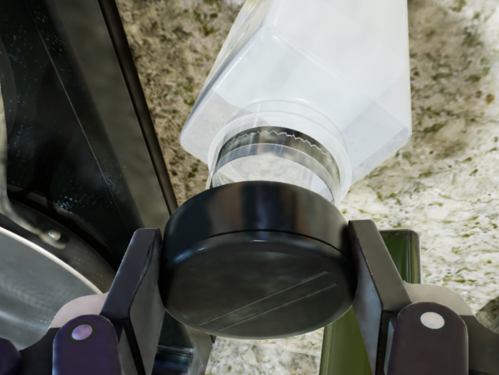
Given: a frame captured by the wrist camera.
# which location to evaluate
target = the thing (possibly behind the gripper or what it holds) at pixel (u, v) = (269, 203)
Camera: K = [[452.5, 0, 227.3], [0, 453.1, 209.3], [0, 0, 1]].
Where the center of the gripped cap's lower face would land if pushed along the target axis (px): x=272, y=175
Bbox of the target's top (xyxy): [205, 151, 338, 245]
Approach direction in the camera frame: [0.24, -0.73, 0.64]
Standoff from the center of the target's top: 0.0291 m
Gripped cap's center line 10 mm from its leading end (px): x=256, y=270
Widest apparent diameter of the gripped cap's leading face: 184 px
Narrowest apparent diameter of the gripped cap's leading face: 109 px
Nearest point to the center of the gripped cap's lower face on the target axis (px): x=253, y=268
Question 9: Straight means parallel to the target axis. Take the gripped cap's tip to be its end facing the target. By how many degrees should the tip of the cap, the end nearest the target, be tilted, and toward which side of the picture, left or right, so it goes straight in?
13° to the right
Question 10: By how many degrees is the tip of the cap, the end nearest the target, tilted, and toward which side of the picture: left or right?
13° to the left
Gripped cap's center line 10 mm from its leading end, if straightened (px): x=248, y=269
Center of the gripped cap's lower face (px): x=255, y=242
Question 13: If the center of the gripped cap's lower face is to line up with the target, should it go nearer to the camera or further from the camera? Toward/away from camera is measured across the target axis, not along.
Further
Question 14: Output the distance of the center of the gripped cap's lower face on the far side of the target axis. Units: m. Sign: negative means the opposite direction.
-0.0138
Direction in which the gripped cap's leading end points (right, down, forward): [0.02, -0.77, 0.64]
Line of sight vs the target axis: 48°
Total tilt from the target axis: 13°
